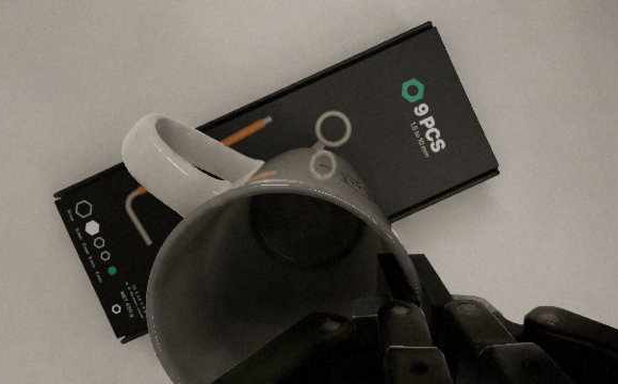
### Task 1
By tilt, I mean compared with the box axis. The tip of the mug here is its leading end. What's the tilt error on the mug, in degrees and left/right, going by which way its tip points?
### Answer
2° right
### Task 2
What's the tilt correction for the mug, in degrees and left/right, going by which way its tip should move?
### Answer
2° left
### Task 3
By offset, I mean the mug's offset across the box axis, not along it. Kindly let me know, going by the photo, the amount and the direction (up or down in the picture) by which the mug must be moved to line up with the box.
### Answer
Up, 14.4 mm
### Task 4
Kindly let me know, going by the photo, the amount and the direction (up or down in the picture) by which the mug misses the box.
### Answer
Down, 14.4 mm
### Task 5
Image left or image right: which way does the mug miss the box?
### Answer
Image right
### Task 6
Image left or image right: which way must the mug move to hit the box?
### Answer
Image left
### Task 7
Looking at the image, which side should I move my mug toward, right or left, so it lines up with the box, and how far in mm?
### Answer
Left, 19.2 mm
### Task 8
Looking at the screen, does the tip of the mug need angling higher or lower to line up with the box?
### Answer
Lower
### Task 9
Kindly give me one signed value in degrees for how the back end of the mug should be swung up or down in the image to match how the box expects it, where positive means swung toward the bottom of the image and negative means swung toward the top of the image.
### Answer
-12°
